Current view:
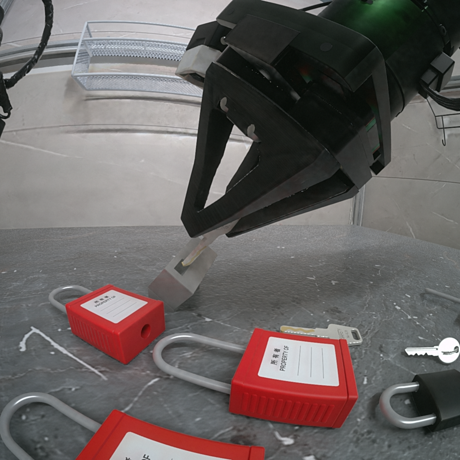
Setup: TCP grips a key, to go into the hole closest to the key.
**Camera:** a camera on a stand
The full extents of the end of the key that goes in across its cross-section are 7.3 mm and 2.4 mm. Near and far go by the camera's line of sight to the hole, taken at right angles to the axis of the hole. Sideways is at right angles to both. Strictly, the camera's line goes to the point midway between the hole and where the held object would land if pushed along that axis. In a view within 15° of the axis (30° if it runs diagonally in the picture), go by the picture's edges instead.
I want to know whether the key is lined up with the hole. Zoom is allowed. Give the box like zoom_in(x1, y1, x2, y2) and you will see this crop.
zoom_in(140, 200, 240, 300)
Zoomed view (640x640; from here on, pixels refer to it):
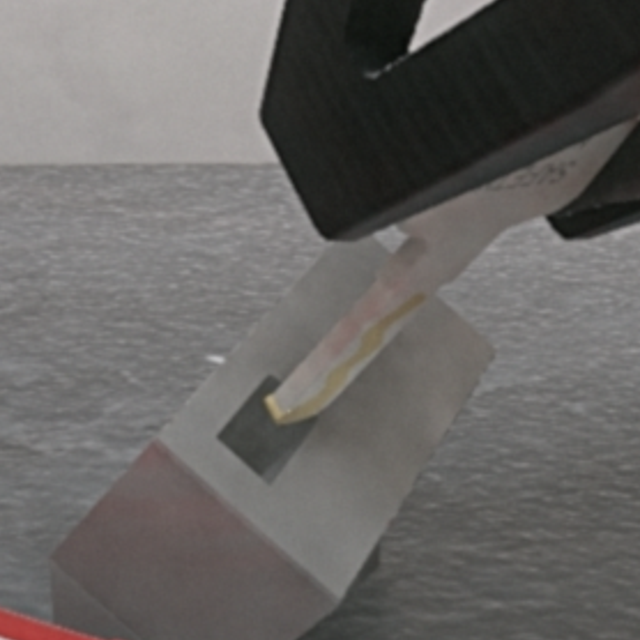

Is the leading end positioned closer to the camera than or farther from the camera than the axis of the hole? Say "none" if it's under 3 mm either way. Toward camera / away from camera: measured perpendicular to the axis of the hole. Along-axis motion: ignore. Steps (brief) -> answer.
Leading end at [287, 413], hole at [269, 427]
Gap along the axis ≈ 1.3 mm
Pushed straight in, it lands at [280, 419]
Its miss has a component of 13.4 px farther from the camera
Scale that way ≈ 7.01 px/mm
Offset = 13.4 / 7.01 = 1.9 mm
=> none

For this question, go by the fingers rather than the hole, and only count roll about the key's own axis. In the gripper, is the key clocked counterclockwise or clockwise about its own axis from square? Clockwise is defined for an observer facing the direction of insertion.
counterclockwise

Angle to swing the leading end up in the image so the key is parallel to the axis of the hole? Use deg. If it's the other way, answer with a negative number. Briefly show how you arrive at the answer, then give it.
Leading end at [287, 413]
30 mm back along its center line: [458, 229]
If it were straight, that would be at [463, 237]
The difference has a component of 9.2 px up in the image
At about 11.45 px/mm, that's 9.2 / 11.45 = 0.8 mm
Its tail end leans asin(0.8 / 30) = 2° that way, so its leading end points down in the image
=> 2

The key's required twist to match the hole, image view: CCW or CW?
CCW

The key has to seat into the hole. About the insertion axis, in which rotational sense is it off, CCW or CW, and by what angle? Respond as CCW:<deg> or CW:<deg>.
CW:27
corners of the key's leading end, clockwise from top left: [256, 409], [306, 397], [317, 416], [267, 429]
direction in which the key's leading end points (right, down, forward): [-0.61, 0.62, 0.49]
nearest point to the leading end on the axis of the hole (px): [276, 420]
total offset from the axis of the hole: 1.9 mm
